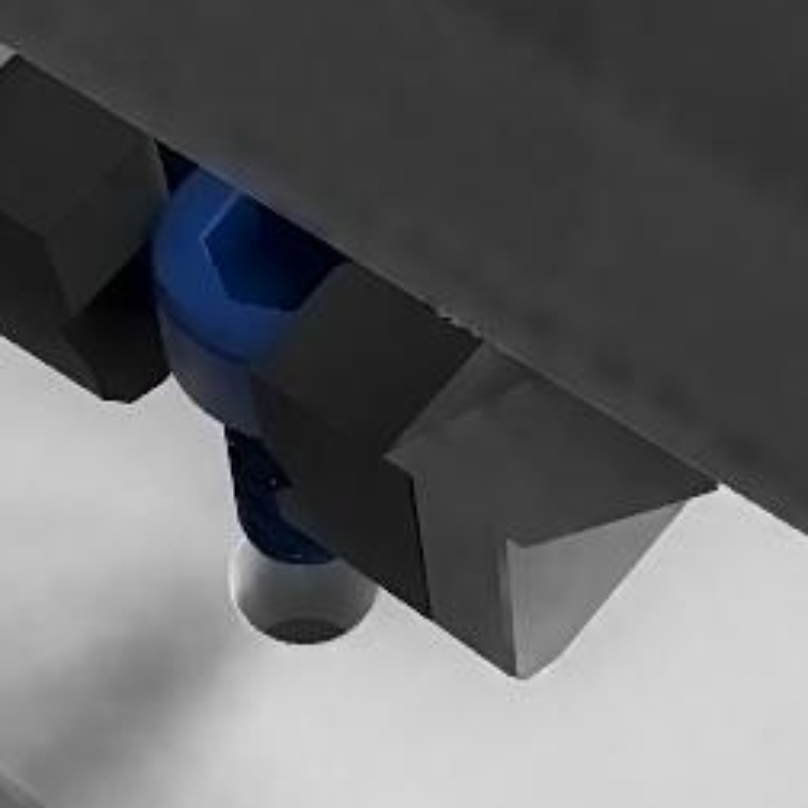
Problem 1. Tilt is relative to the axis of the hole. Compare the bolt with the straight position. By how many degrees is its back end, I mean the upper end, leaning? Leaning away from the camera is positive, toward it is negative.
-4°
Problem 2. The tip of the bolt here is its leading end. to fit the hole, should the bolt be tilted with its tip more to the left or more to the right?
left
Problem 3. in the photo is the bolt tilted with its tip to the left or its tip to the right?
right
